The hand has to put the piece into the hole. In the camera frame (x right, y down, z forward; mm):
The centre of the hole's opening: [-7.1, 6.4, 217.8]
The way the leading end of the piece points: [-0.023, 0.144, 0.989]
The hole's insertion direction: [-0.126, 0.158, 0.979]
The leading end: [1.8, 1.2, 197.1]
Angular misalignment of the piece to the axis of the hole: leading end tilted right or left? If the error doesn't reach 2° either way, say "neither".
right
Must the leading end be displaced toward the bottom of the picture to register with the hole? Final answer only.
yes
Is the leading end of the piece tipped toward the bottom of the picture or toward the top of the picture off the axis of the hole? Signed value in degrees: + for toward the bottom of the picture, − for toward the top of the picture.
-1
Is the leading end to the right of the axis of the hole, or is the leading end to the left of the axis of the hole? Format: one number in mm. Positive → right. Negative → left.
+6.1
